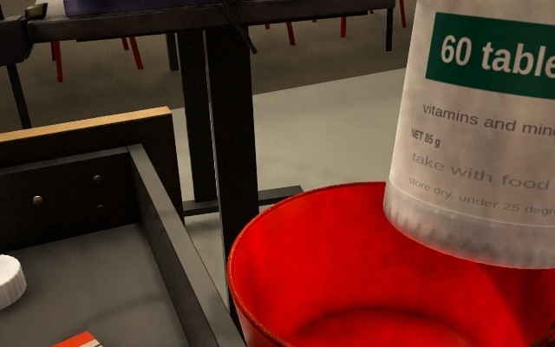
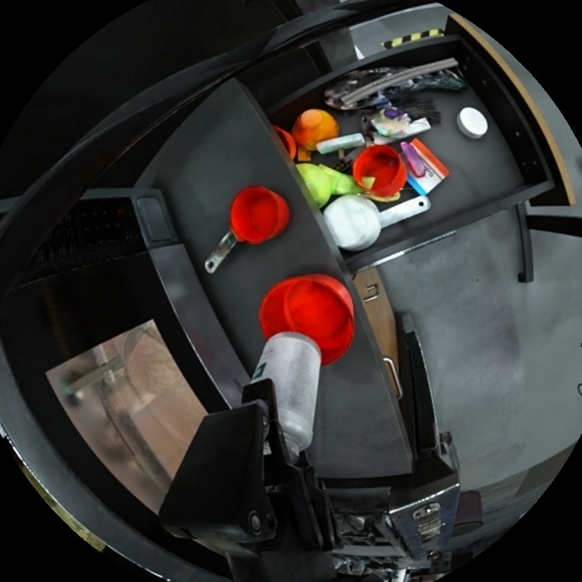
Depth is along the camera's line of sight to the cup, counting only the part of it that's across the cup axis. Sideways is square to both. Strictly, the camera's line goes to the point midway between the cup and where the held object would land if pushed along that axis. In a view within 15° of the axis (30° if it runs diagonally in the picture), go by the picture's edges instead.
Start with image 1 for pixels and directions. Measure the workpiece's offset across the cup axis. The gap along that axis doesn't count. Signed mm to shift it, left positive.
23.4 mm
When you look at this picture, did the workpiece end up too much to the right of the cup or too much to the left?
right
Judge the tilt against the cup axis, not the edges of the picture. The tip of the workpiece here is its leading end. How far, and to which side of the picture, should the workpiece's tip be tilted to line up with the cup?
6° to the right
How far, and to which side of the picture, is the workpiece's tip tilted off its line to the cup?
6° to the left
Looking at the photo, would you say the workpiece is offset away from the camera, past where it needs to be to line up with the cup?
No
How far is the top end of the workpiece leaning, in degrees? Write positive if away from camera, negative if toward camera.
+13°
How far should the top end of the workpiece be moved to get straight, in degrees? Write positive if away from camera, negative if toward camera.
-13°
